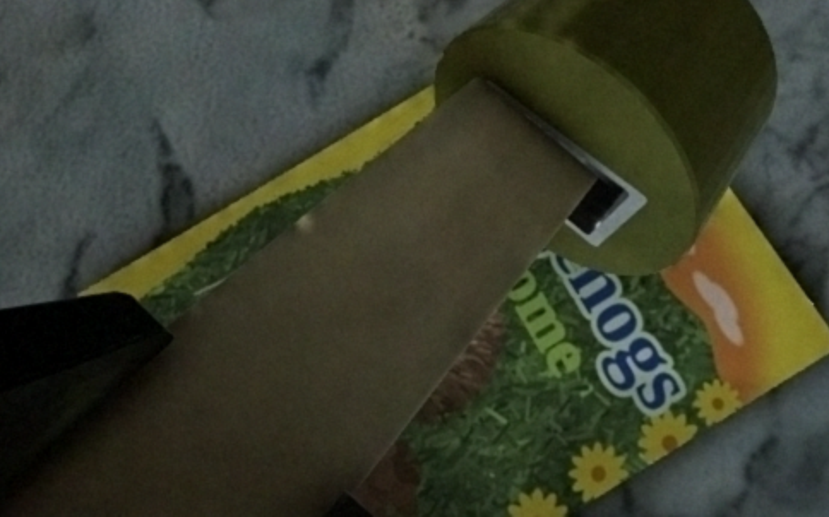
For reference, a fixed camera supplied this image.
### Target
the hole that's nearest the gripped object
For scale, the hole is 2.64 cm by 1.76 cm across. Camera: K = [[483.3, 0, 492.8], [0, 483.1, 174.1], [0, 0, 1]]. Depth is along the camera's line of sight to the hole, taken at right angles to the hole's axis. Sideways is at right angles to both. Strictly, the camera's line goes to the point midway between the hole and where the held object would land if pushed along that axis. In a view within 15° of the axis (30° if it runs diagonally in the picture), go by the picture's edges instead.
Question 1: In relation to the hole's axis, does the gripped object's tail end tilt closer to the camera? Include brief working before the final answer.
If it were straight, the gripped object would be seen about 57° from end-on
It's seen about 52° from end-on
Its tail end leans 57 - 52 = 5° closer to the camera, so its leading end points farther from the camera
Answer: Yes
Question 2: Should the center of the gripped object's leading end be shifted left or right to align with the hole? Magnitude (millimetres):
5.6 mm right
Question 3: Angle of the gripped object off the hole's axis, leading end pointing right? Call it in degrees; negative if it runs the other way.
-2
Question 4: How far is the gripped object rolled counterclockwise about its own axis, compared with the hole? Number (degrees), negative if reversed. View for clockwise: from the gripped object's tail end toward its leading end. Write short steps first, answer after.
Across its leading end, its midline runs from [464, 99] to [574, 196]
Matched to the hole, that would run from [461, 105] to [579, 191]
So it's rolled about 8° clockwise
Answer: -8
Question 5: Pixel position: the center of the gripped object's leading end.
[519, 147]
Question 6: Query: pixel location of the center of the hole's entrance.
[545, 167]
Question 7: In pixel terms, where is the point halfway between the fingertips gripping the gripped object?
[193, 487]
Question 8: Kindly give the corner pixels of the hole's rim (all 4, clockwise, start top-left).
[496, 89], [630, 194], [588, 236], [478, 146]
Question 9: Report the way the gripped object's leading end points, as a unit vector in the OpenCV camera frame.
[0.56, -0.62, 0.55]
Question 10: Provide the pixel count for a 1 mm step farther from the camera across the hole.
3.3
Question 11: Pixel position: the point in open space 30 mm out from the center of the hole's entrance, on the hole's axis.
[424, 299]
